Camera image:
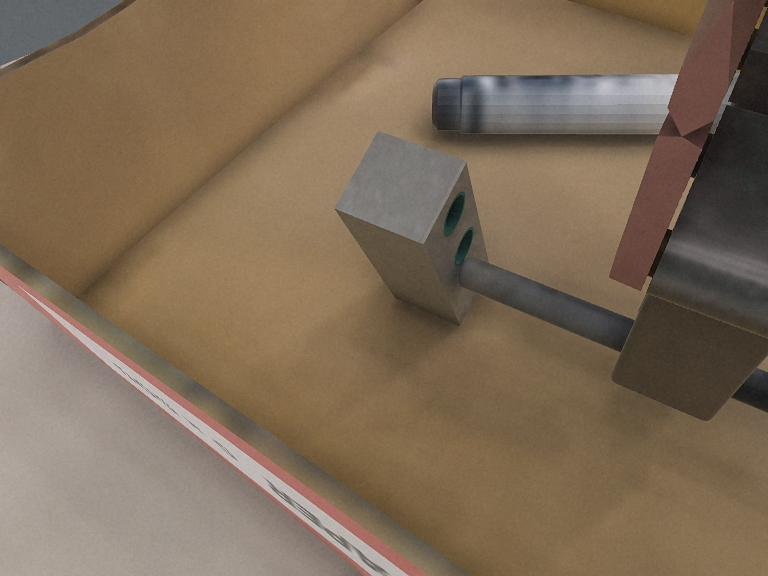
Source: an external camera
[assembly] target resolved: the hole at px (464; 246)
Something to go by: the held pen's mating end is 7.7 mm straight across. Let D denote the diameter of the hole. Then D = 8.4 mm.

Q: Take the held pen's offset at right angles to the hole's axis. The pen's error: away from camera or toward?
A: Away from the camera.
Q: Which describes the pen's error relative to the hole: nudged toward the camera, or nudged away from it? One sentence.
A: It's nudged away from the camera.
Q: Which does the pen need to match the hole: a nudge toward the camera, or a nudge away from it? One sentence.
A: It needs a nudge toward the camera.
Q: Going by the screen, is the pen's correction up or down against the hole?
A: The correction is up on the screen.
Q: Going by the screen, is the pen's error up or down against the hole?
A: The error is down on the screen.
